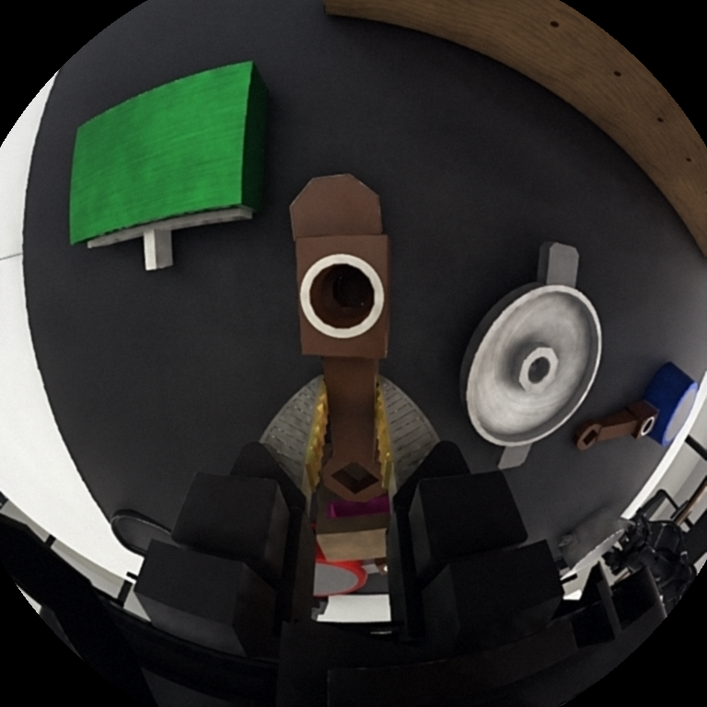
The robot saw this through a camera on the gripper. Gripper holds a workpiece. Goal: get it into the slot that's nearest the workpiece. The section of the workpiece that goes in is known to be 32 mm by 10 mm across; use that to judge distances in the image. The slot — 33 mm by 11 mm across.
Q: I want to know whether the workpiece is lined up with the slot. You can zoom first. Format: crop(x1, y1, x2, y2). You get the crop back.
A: crop(190, 300, 510, 620)
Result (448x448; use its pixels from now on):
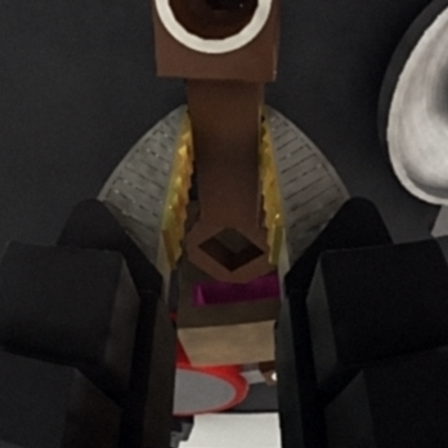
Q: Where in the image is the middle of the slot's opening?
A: (238, 290)
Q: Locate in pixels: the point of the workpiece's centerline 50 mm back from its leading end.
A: (232, 165)
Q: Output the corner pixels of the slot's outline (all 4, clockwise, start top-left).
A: (198, 283), (277, 274), (281, 295), (197, 304)
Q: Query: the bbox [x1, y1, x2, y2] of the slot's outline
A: [197, 274, 281, 304]
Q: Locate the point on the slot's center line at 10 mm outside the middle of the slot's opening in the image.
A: (235, 275)
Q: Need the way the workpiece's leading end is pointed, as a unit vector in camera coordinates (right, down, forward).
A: [0.01, 0.94, 0.34]
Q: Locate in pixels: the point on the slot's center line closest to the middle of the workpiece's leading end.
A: (235, 272)
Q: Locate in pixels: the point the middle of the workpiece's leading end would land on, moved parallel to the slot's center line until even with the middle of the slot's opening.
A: (236, 290)
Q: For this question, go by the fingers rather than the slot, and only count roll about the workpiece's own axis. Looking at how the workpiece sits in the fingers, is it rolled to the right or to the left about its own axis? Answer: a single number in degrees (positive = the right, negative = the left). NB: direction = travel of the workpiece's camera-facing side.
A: -9
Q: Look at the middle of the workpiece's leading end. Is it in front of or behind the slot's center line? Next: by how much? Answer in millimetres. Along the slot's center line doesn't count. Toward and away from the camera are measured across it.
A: in front, 0.1 mm
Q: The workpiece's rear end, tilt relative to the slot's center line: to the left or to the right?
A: right
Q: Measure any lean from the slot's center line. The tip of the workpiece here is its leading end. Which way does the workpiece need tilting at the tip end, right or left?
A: Right
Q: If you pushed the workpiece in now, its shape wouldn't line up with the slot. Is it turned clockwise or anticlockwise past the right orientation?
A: It's turned clockwise past it.
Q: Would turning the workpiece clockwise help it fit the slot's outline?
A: No.
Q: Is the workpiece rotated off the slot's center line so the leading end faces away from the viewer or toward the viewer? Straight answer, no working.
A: toward
